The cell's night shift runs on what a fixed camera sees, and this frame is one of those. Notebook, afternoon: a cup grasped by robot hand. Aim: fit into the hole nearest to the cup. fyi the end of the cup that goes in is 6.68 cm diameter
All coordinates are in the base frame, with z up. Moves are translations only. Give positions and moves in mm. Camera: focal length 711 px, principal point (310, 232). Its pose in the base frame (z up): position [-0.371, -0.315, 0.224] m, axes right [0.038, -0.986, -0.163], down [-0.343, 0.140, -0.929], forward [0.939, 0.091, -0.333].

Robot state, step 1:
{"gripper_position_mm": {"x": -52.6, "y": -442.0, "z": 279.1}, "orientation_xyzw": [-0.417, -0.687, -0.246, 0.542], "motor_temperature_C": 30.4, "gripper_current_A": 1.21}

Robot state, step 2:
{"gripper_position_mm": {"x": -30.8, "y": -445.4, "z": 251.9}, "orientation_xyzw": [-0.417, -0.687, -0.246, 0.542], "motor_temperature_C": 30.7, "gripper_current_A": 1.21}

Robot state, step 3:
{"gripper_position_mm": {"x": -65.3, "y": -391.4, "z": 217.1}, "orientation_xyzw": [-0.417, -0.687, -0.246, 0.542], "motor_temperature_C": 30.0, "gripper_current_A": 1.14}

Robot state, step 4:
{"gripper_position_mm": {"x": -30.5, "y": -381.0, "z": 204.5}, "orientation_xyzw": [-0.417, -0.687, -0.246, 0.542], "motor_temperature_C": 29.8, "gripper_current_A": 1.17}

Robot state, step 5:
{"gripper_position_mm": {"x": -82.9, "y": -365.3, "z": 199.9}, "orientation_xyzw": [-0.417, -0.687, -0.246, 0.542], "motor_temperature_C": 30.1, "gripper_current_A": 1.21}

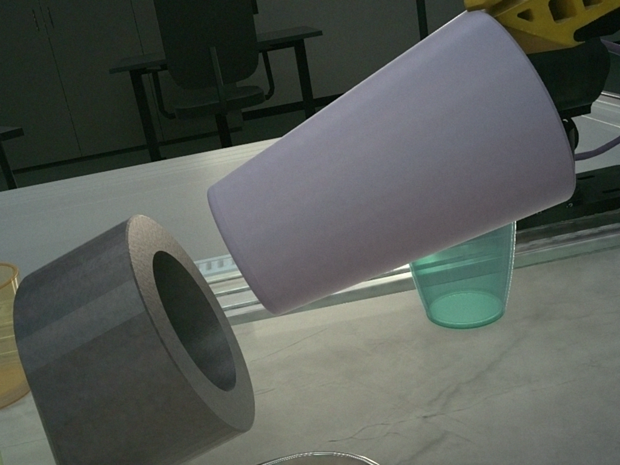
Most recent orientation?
[-0.417, -0.687, -0.246, 0.542]
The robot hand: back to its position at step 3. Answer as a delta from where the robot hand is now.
{"x": 17.6, "y": -26.1, "z": 17.2}
